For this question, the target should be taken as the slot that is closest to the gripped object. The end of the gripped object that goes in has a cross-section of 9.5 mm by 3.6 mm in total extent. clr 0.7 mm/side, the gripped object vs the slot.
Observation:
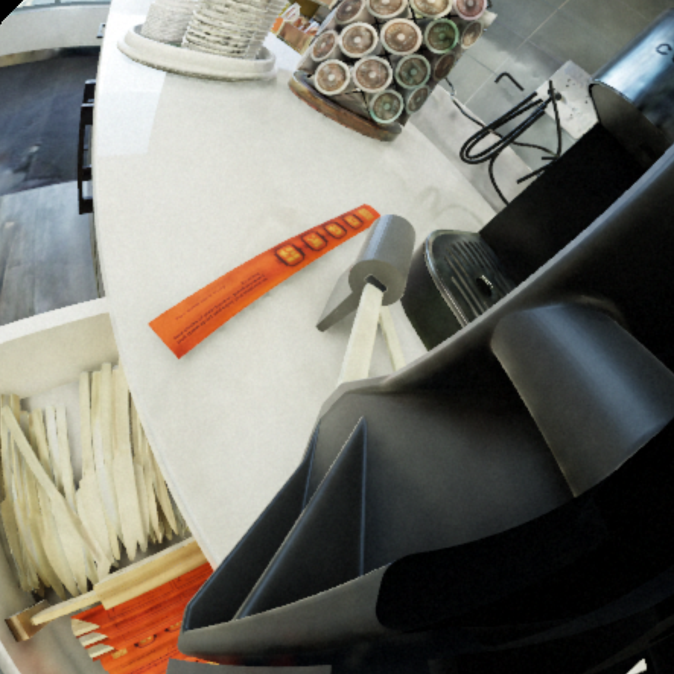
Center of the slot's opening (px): (376, 284)
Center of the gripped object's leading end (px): (374, 288)
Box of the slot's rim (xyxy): [364, 273, 388, 294]
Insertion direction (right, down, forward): [0.22, -0.73, 0.65]
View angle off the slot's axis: 38°
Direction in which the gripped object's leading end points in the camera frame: [0.15, -0.69, 0.70]
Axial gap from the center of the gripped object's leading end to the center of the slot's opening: 3.8 mm
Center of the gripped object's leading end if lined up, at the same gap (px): (374, 289)
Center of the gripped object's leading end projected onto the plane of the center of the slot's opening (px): (375, 283)
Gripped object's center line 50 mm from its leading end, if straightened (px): (346, 371)
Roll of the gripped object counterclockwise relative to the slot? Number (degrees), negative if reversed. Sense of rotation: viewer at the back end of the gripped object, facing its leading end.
+7
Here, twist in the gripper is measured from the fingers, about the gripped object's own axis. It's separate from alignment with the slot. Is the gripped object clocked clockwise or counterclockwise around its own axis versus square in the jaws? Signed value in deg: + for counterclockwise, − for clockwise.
+3
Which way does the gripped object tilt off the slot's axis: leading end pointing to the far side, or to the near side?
Far side
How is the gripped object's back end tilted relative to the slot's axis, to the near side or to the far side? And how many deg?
Near side, 5°
